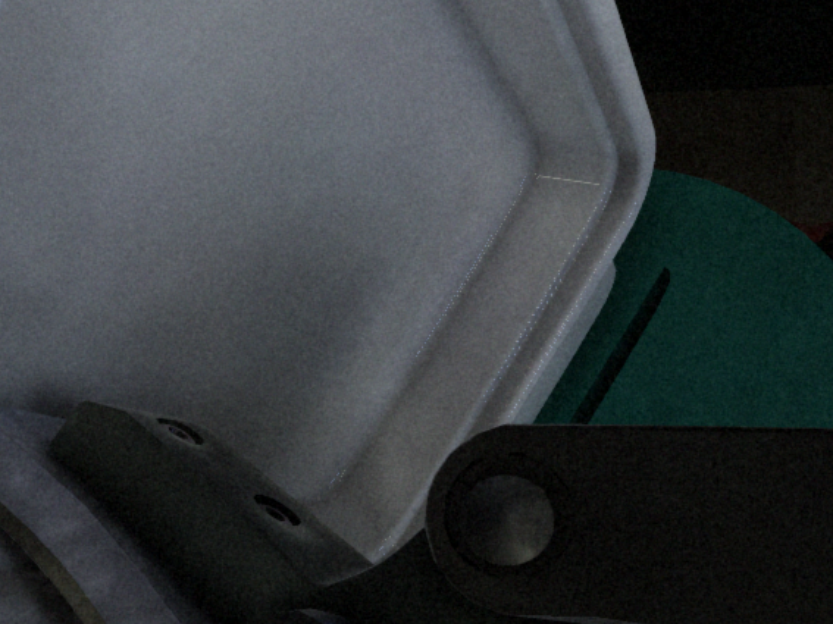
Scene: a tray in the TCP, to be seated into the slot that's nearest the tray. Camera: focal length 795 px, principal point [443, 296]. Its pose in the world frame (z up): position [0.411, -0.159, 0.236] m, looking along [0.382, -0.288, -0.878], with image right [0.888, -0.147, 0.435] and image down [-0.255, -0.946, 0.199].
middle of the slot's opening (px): [578, 422]
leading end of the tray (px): [544, 398]
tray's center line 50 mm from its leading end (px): [450, 329]
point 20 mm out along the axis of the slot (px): [553, 402]
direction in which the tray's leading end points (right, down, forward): [0.39, 0.32, 0.87]
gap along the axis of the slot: 12.5 mm
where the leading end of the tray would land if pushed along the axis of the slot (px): [560, 410]
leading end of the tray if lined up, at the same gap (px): [563, 410]
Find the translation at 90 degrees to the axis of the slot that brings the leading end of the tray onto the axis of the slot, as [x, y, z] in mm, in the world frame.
[1.7, -1.9, 4.1]
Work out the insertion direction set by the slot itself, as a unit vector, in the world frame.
[0.59, -0.61, -0.52]
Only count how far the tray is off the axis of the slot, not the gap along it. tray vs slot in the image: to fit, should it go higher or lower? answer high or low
low
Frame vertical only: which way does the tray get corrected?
Toward the bottom
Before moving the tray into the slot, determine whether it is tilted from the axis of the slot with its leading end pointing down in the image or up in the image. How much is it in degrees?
up, 1°
